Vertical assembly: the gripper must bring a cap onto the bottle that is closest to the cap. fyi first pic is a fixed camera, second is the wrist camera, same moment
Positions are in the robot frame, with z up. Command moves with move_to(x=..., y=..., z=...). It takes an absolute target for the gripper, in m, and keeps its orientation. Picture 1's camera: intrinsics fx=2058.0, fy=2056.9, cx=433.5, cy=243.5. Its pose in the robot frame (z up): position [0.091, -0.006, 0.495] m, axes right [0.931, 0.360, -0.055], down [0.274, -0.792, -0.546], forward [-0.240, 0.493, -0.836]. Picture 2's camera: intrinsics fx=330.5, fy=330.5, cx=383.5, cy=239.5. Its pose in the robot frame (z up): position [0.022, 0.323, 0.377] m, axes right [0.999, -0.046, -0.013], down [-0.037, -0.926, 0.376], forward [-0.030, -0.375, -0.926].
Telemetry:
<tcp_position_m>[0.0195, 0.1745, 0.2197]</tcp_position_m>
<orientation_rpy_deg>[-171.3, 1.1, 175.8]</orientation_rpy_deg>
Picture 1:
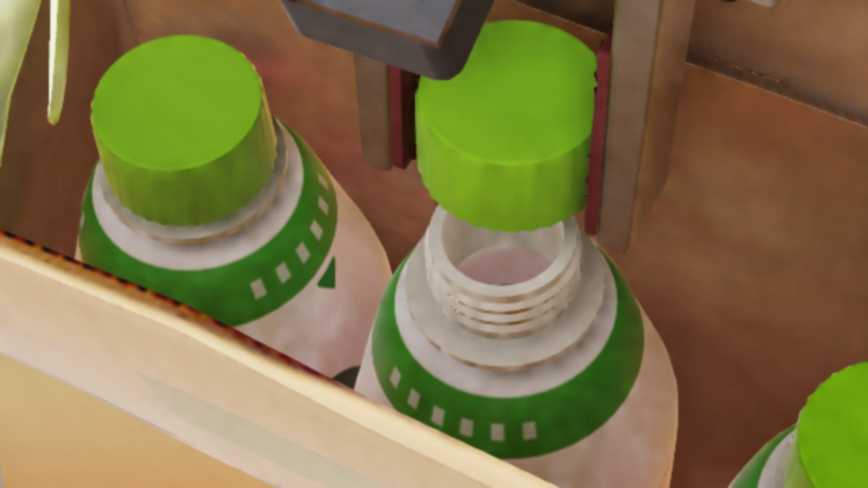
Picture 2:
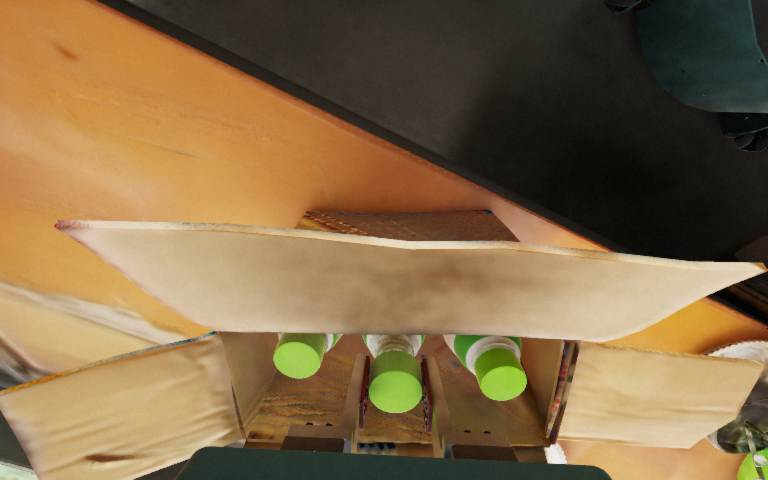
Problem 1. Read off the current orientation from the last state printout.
[-171.3, 1.1, 175.8]

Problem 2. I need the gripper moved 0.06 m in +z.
move_to(x=0.0195, y=0.1745, z=0.2797)
